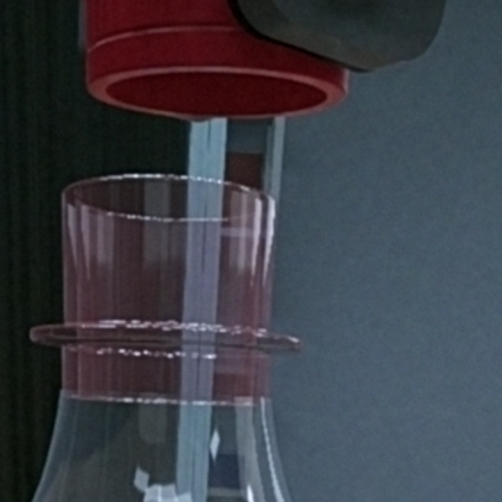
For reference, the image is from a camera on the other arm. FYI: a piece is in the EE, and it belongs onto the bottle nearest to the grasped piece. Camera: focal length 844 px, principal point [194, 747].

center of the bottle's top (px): [170, 198]
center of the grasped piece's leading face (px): [216, 96]
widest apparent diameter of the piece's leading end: 259 px
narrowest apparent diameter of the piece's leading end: 52 px
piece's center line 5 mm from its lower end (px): [218, 40]
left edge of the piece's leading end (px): [87, 91]
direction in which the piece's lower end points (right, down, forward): [-0.03, 0.88, 0.48]
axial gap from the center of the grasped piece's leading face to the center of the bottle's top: 10.8 mm
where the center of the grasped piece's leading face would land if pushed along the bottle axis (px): [211, 206]
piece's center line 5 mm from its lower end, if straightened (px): [219, 41]
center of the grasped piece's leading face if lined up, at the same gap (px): [173, 84]
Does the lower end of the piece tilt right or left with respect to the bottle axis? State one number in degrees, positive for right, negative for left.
1
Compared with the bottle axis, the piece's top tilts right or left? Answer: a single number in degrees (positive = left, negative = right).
1
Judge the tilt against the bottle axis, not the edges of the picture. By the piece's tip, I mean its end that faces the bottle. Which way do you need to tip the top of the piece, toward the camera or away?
away
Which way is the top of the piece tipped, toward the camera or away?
toward
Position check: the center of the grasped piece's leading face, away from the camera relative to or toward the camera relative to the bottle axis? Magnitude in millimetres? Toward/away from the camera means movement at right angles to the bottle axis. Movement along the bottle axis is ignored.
away, 2.9 mm
